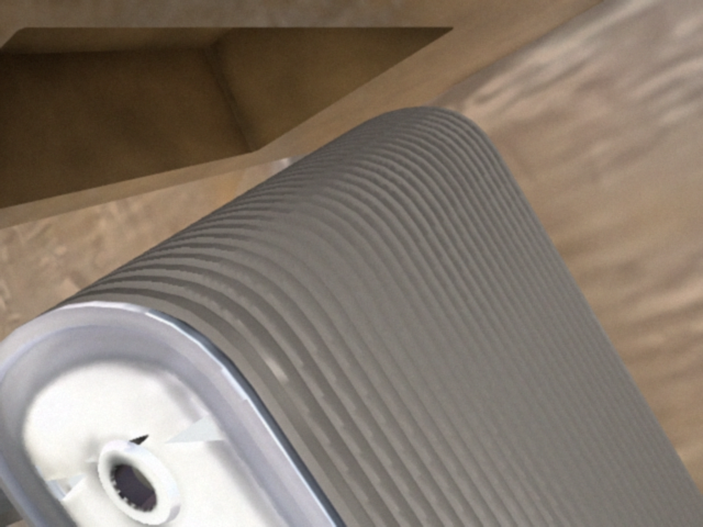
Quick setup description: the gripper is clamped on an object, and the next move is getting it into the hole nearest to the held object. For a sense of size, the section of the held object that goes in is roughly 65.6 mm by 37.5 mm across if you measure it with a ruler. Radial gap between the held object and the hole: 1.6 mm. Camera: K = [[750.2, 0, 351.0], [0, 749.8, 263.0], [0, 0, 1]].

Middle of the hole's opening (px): [192, 118]
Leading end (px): [233, 198]
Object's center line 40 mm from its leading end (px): [408, 467]
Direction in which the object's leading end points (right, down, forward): [-0.53, -0.84, -0.13]
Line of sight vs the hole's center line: 77 degrees
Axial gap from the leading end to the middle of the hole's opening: 0.0100 m
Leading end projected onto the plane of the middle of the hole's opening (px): [197, 122]
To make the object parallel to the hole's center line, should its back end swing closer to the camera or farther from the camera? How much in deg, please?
Closer, 5 degrees
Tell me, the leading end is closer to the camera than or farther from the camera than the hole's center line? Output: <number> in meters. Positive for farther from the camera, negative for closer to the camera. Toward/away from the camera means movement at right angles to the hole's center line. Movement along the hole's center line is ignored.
0.0028
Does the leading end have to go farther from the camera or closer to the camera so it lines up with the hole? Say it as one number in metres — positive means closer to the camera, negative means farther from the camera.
0.0028
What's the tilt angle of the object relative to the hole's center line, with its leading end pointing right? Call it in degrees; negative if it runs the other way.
-8
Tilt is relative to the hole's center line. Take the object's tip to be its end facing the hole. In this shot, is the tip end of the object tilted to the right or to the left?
It's tilted to the left.
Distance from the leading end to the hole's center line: 0.0028 m
